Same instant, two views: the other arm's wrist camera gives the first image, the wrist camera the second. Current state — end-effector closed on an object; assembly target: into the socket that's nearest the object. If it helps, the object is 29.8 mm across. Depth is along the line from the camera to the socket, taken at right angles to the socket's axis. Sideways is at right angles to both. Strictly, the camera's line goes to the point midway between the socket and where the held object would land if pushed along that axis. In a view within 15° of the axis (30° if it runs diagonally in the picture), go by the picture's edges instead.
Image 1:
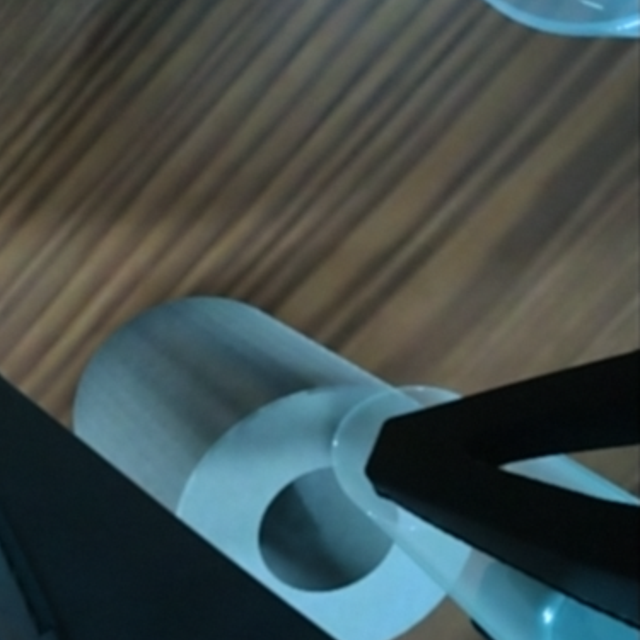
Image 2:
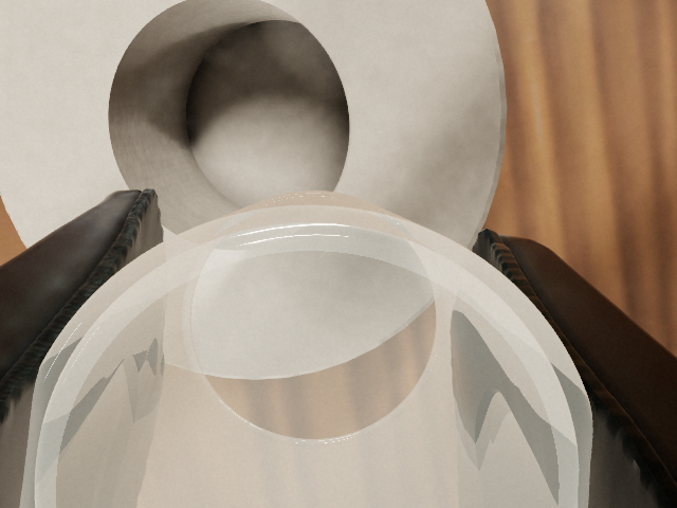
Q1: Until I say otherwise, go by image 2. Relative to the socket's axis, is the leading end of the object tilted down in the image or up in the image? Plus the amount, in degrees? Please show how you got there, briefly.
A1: Leading end at (314, 321)
30 mm back along its center line: (312, 420)
If it were straight, that would be at (229, 467)
The difference has a component of 48.1 px up in the image
At about 13.25 px/mm, that's 48.1 / 13.25 = 3.6 mm
Its rear end leans asin(3.6 / 30) = 7° that way, so its leading end points down in the image
=> 7° down
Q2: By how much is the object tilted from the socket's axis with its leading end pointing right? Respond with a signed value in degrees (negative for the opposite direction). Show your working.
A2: Leading end at (314, 321)
30 mm back along its center line: (312, 420)
If it were straight, that would be at (229, 467)
The difference has a component of 81.9 px right
At about 14.33 px/mm, that's 81.9 / 14.33 = 5.7 mm
Its rear end leans asin(5.7 / 30) = 11° that way, so its leading end points left
=> -11
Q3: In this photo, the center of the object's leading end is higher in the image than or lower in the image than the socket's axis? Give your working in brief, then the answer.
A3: Leading end at (314, 321), socket at (225, 128)
Gap along the axis ≈ 8.6 mm
Pushed straight in, it lands at (327, 298)
Its miss has a component of 167.5 px down in the image
Scale that way ≈ 7.89 px/mm
Offset = 167.5 / 7.89 = 21.2 mm
=> Lower
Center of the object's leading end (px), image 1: (418, 458)
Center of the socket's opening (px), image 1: (328, 530)
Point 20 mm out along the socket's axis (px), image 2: (153, 137)
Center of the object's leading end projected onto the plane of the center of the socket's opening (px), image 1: (375, 430)
